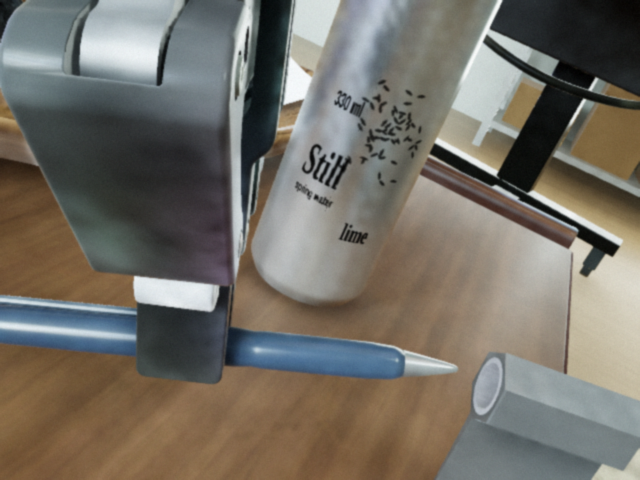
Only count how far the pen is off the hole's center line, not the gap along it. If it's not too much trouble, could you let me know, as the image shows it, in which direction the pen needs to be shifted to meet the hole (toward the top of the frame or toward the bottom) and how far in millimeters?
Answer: Toward the bottom of the frame, 1.6 mm
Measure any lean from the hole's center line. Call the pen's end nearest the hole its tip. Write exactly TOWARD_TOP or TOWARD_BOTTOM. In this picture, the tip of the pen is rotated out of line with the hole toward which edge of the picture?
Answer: TOWARD_TOP
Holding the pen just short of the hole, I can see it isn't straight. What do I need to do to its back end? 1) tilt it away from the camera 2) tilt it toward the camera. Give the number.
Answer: 2
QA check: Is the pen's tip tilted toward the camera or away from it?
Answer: The tip is tilted 5.2° toward the camera.
